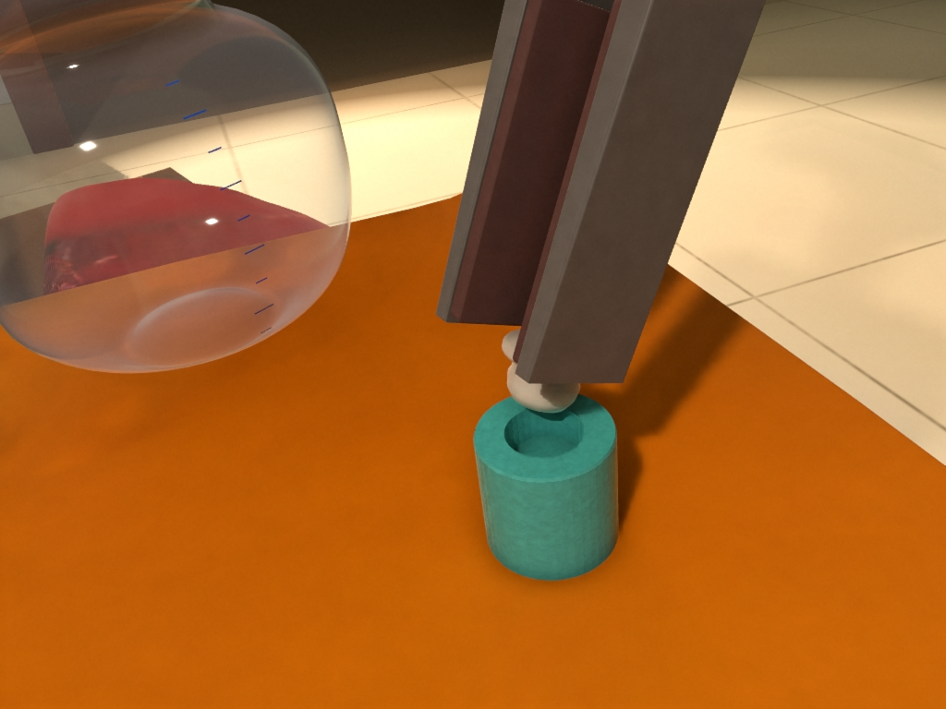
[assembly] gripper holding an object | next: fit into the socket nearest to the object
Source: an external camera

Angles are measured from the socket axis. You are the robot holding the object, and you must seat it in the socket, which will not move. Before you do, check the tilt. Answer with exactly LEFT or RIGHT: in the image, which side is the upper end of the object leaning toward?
RIGHT

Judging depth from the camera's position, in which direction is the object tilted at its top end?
Away from the camera's position

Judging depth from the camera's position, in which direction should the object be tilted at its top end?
Toward the camera's position

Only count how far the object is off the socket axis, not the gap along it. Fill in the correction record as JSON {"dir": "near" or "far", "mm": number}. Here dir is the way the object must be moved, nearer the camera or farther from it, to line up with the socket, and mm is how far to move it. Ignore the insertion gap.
{"dir": "near", "mm": 6}

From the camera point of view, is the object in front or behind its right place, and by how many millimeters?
Behind, 6 mm
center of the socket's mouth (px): (544, 430)
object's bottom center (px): (538, 399)
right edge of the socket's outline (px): (584, 428)
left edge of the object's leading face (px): (505, 393)
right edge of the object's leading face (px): (571, 406)
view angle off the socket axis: 51.2°
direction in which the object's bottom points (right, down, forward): [-0.19, 0.91, 0.36]
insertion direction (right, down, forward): [0.11, 0.83, 0.54]
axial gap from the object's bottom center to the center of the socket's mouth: 0.2 cm
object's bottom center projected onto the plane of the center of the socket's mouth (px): (539, 410)
